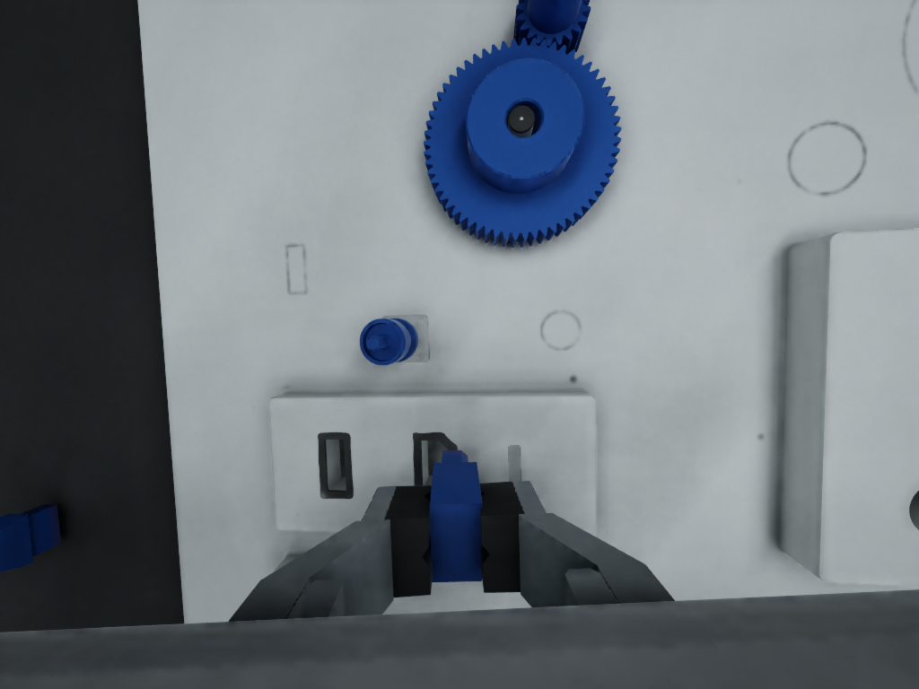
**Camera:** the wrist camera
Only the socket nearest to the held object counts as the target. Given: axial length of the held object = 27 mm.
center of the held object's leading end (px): [455, 474]
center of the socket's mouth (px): [435, 466]
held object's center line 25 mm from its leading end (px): [456, 537]
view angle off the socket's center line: 27°
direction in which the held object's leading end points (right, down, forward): [-0.02, -0.19, 0.98]
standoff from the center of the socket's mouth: 9.0 mm
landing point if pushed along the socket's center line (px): [457, 461]
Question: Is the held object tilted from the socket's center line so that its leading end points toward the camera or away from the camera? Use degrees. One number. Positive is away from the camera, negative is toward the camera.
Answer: -6
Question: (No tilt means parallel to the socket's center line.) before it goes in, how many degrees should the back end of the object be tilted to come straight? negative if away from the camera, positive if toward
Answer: +6°
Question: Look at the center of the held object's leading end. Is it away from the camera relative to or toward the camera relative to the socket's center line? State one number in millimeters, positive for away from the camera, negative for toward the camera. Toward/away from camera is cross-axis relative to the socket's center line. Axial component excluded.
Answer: -4.1
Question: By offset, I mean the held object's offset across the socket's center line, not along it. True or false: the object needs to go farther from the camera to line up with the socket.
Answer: True
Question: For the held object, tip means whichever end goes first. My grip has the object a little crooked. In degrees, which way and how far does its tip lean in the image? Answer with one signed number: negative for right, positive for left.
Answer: 9°
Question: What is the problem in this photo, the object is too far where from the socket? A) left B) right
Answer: B
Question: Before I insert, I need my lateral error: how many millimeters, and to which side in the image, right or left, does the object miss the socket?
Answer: 7.1 mm, right
